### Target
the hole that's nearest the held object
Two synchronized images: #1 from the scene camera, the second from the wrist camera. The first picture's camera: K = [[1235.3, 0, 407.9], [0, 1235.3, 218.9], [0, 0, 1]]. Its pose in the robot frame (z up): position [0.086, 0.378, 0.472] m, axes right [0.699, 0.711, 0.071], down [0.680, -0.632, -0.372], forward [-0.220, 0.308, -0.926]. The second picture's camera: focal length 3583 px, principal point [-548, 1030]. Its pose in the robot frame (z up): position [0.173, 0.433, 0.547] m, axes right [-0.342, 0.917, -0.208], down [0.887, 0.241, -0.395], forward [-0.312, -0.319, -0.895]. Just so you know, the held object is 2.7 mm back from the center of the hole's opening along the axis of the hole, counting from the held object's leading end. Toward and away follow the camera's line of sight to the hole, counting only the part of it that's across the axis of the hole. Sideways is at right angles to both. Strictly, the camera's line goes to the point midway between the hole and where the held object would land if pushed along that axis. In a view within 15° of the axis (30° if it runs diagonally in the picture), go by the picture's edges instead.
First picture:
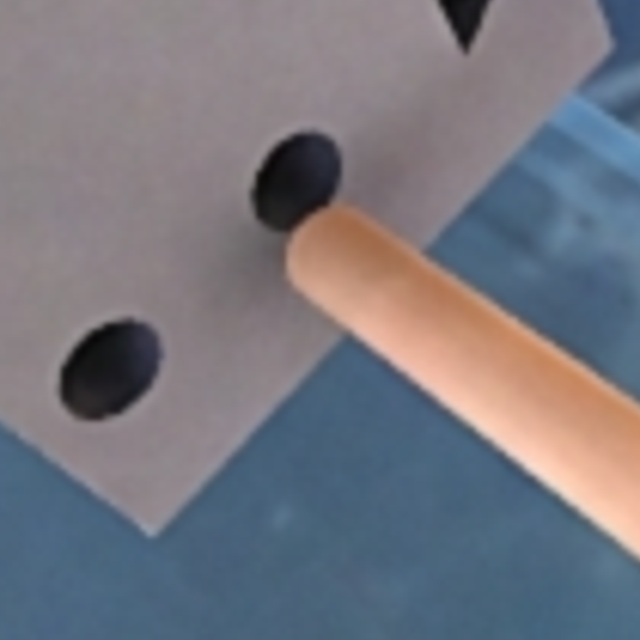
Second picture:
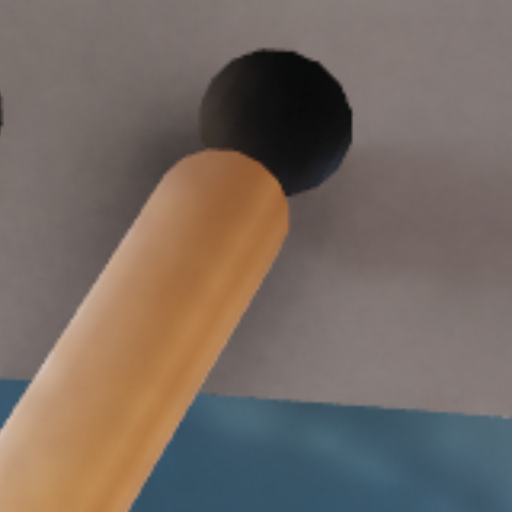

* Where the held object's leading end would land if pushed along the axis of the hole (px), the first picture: [300, 230]
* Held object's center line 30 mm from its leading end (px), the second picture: [56, 483]
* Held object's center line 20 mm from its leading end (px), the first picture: [511, 384]
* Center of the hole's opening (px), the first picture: [297, 181]
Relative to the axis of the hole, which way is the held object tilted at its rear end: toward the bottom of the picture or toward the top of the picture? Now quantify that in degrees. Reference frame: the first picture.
Down, 1°
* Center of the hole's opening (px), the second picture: [275, 123]
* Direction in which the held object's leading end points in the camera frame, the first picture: [-0.64, -0.42, 0.64]
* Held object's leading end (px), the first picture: [322, 245]
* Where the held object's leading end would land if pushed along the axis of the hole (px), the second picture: [236, 188]
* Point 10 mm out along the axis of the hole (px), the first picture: [384, 239]
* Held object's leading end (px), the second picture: [223, 210]
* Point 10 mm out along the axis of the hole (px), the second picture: [228, 204]
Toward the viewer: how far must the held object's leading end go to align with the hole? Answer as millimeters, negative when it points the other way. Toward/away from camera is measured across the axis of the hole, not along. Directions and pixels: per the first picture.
3.1
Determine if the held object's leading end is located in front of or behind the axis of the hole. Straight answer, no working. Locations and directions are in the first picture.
Behind
